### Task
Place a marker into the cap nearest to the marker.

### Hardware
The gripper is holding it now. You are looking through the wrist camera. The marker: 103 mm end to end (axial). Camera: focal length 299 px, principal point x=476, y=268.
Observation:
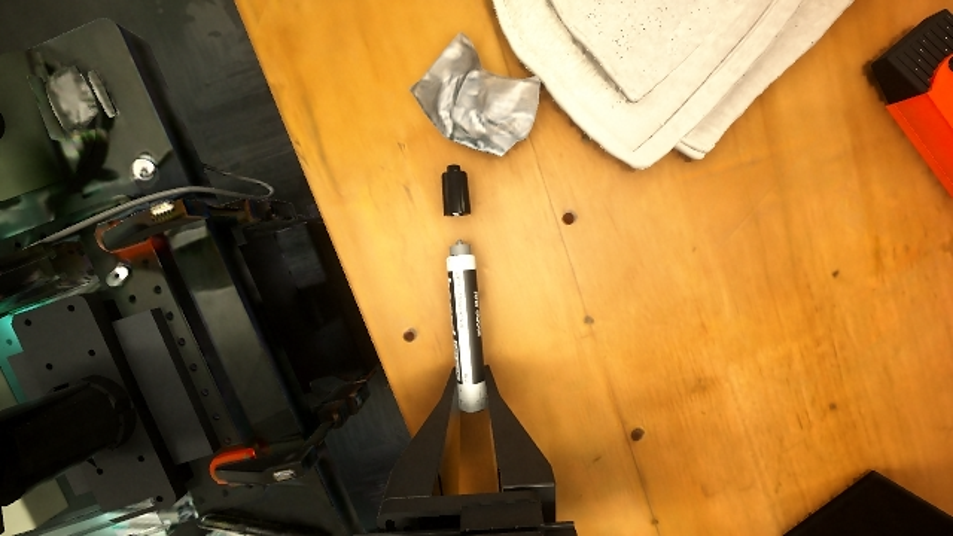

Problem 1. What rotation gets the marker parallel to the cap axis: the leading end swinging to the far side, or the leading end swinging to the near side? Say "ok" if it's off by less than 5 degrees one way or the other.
Near side
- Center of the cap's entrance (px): x=457, y=215
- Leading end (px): x=459, y=239
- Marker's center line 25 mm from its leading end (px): x=462, y=279
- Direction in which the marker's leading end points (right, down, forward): [-0.09, -1.00, 0.04]
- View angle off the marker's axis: 82 degrees
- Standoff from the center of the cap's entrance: 14.9 mm
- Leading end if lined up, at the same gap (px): x=459, y=239
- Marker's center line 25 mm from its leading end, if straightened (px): x=462, y=278
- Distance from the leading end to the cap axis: 0.5 mm
